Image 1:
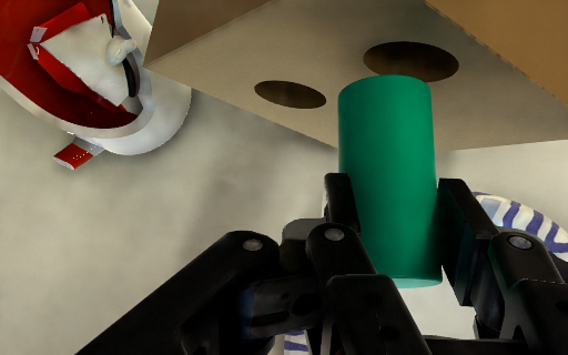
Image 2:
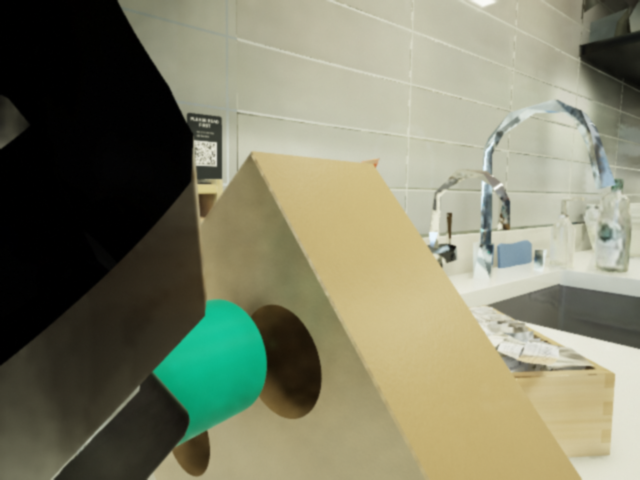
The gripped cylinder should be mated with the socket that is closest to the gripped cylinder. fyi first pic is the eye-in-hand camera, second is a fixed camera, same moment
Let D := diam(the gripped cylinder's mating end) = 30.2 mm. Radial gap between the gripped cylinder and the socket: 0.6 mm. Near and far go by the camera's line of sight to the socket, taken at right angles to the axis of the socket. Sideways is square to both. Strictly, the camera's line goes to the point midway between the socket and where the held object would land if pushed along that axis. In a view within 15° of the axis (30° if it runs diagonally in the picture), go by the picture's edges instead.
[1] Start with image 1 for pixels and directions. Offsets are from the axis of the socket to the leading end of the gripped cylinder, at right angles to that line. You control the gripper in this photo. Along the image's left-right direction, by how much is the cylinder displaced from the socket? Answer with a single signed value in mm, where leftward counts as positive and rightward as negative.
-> +7.0 mm

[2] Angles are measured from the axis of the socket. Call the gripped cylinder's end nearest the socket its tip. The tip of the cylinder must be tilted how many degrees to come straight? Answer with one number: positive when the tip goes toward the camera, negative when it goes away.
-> +4°

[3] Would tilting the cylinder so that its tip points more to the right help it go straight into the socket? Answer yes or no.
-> yes

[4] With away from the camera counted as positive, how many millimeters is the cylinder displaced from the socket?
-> -3.2 mm
